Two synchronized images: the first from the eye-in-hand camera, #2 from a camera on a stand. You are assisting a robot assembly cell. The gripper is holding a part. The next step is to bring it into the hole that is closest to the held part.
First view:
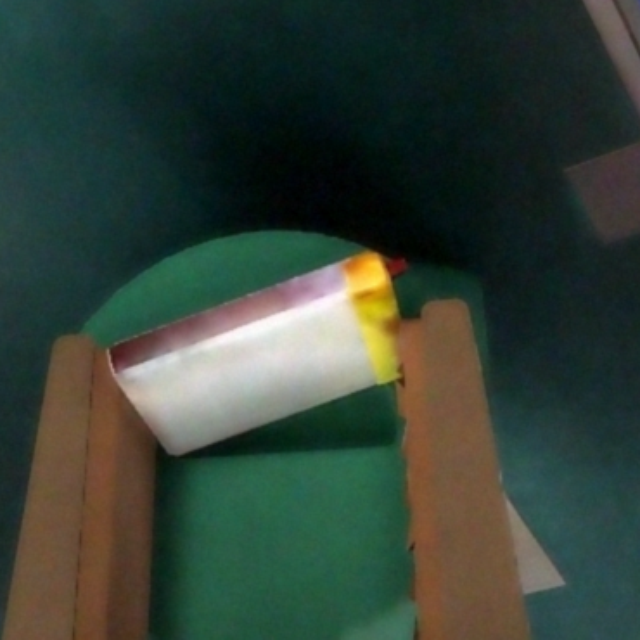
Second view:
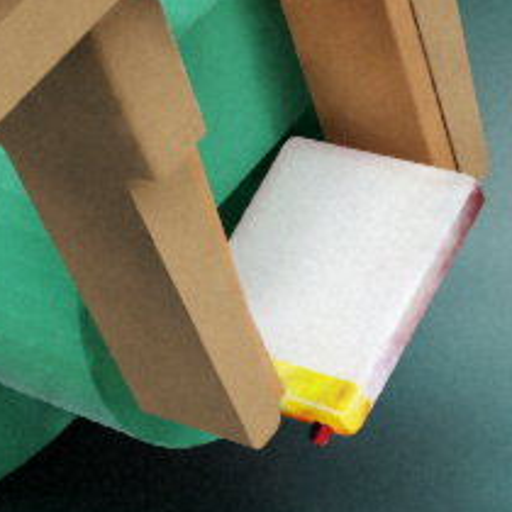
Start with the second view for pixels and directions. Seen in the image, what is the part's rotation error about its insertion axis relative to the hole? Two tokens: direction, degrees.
anticlockwise 16
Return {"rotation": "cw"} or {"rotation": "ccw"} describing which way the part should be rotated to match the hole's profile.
{"rotation": "cw"}
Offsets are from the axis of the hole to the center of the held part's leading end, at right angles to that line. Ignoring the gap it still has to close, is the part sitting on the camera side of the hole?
Yes
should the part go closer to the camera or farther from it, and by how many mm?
farther from the camera, 1 mm
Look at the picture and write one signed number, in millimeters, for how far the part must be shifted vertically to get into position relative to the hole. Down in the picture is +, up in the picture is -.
-4 mm
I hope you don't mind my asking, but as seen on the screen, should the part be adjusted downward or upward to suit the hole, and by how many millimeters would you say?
Upward, 4 mm
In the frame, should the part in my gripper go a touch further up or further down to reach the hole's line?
up
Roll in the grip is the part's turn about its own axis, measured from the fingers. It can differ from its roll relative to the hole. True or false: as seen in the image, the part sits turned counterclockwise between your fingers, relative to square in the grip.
True
